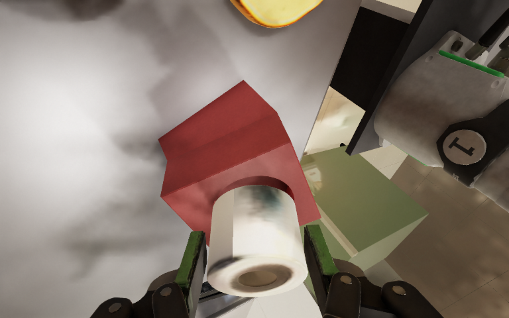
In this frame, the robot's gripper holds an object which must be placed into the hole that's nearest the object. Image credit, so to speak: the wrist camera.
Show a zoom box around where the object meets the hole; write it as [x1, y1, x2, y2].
[180, 100, 360, 280]
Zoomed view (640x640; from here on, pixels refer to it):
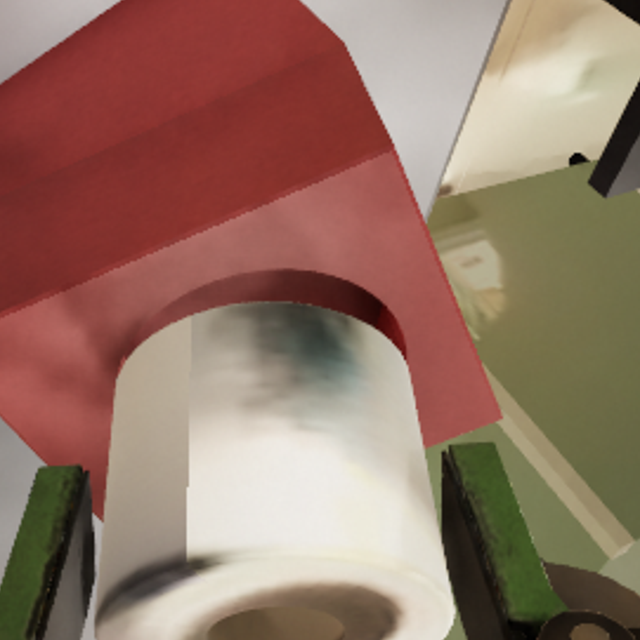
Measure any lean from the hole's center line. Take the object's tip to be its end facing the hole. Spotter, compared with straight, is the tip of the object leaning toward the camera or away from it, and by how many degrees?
Toward the camera, 6°
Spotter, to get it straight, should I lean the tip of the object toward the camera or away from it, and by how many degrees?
Away from the camera, 6°
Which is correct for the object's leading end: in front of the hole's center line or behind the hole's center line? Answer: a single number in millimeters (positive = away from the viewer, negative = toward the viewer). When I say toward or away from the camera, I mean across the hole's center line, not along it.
-6
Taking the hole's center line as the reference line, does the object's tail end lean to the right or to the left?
left
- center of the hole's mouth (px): [264, 381]
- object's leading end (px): [263, 394]
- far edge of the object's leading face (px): [280, 470]
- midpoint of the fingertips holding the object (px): [267, 495]
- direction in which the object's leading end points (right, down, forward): [-0.04, -0.69, 0.73]
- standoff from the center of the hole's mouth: 9 mm
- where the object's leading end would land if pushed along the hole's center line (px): [257, 362]
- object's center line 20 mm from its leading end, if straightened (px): [279, 477]
